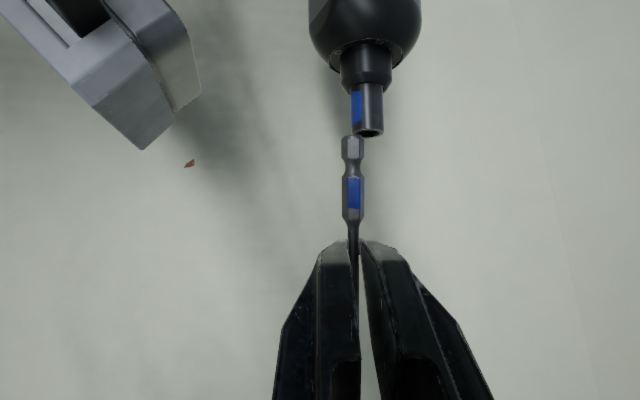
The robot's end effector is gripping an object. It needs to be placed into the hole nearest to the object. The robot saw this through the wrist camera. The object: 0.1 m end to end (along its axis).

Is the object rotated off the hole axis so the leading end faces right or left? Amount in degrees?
1° right
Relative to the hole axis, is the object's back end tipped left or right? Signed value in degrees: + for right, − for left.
-1
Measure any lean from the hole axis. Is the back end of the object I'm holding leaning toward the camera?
No.
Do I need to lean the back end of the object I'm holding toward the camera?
Yes.
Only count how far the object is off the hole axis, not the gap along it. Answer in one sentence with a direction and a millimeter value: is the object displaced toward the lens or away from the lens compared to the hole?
It is displaced 3.5 mm toward the lens.
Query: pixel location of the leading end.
(352, 135)
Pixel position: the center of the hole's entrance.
(367, 134)
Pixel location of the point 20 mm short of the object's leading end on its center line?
(353, 199)
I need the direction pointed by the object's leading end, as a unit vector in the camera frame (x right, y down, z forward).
[-0.02, -0.99, -0.14]
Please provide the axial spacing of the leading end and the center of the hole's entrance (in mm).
1.2
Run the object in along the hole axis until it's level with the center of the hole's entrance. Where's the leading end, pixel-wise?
(352, 131)
